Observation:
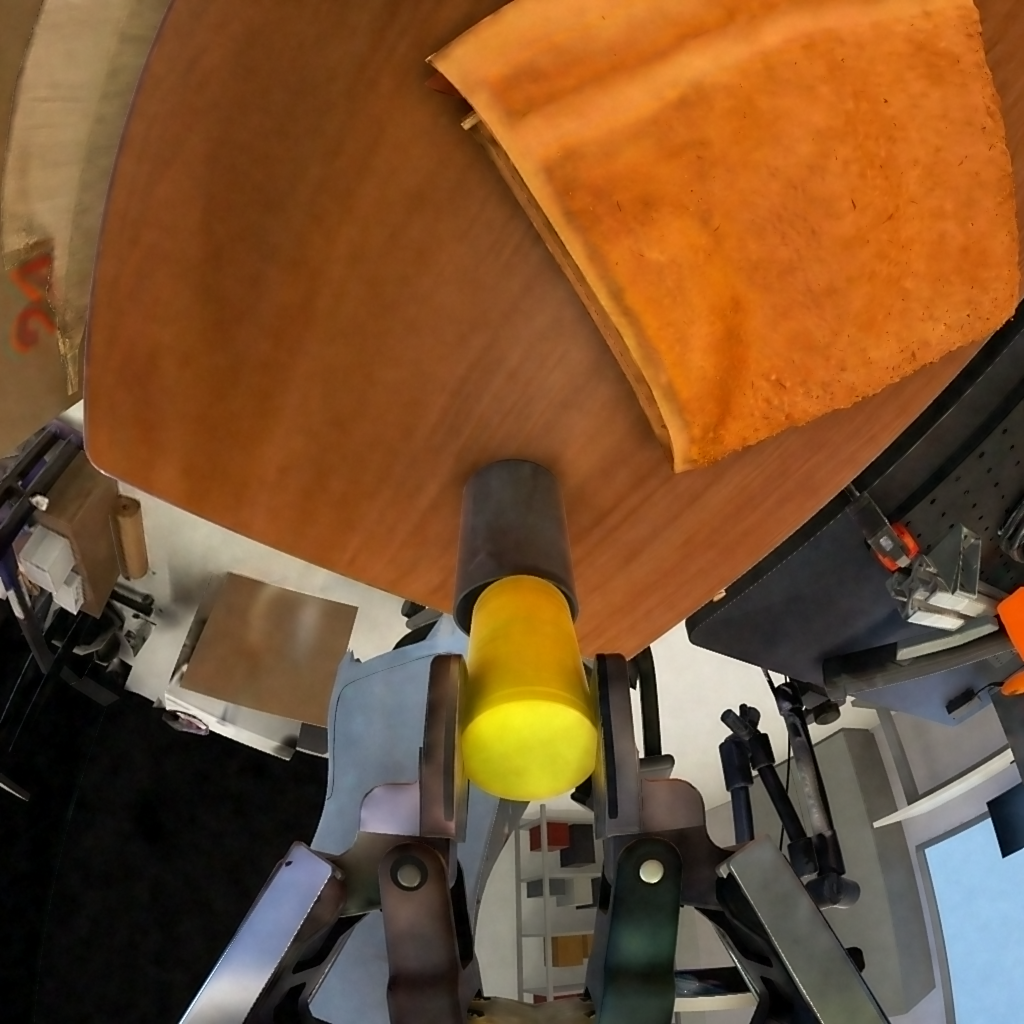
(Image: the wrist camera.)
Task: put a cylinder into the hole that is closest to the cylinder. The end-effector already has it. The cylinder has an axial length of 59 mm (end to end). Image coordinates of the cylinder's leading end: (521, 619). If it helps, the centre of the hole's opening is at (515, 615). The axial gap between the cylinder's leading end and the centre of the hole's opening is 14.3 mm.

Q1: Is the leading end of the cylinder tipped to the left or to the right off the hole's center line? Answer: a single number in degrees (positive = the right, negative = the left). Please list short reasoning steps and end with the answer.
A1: Leading end at (521, 619)
50 mm back along its center line: (527, 727)
If it were straight, that would be at (526, 778)
The difference has a component of 2.1 px to the right
At about 4.28 px/mm, that's 2.1 / 4.28 = 0.5 mm
Its back end leans asin(0.5 / 50) = 1° that way, so its leading end points to the left
=> -1
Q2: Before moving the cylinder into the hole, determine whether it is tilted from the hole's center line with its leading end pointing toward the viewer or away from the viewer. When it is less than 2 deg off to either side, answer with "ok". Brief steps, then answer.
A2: If it were straight, the cylinder would be seen about 55° from end-on
It's seen about 29° from end-on
Its back end leans 55 - 29 = 26° toward the viewer, so its leading end points away from the viewer
=> Away
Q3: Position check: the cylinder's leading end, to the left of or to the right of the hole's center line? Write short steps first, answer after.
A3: Leading end at (521, 619), hole at (515, 615)
Gap along the axis ≈ 14.3 mm
Pushed straight in, it lands at (520, 582)
Its miss has a component of 5.5 px to the right
Scale that way ≈ 3.0 px/mm
Offset = 5.5 / 3.0 = 1.8 mm
=> Right
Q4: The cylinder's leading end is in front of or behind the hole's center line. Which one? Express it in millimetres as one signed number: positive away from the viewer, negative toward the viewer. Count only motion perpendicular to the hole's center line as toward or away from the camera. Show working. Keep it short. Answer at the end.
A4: Leading end at (521, 619), hole at (515, 615)
Gap along the axis ≈ 14.3 mm
Pushed straight in, it lands at (520, 582)
Its miss has a component of 32.7 px toward the viewer
Scale that way ≈ 1.8 px/mm
Offset = 32.7 / 1.8 = 18.2 mm
=> -18.2
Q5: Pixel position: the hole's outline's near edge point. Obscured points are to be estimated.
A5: (514, 577)
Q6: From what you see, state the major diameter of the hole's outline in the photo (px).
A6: 119
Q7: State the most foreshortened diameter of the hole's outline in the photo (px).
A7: 69
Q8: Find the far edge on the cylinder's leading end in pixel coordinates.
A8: (522, 659)
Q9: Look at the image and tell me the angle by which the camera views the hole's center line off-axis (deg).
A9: 55
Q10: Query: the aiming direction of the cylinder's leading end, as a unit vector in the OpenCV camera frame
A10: [-0.01, -0.29, 0.96]
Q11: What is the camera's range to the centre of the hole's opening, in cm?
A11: 18.0 cm
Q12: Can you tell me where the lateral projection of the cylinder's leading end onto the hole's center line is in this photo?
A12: (516, 650)
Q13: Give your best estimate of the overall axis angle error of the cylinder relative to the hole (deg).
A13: 26
